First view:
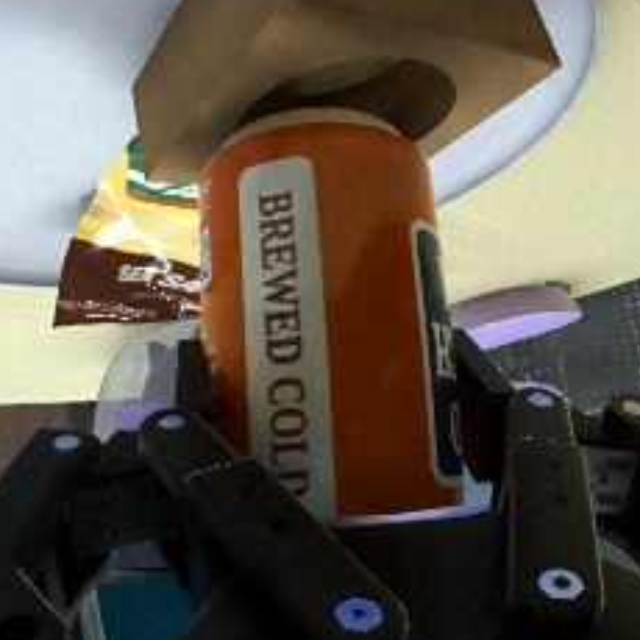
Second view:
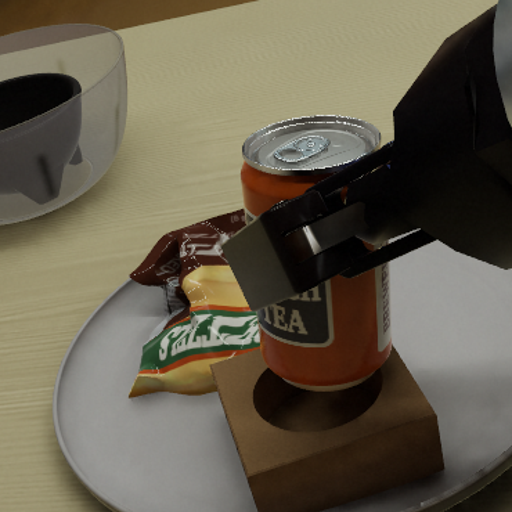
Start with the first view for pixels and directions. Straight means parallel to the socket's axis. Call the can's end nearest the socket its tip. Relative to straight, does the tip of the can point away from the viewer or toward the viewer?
away
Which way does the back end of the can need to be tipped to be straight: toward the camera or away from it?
The back end needs to be tipped away from the camera.
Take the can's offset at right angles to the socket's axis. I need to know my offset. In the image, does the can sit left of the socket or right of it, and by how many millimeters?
Left of it, 10.7 mm
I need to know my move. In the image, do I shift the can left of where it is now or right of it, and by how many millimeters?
Right of it, 10.7 mm
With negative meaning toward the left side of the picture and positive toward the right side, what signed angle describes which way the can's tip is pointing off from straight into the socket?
+7°
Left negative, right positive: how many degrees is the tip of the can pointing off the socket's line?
7°
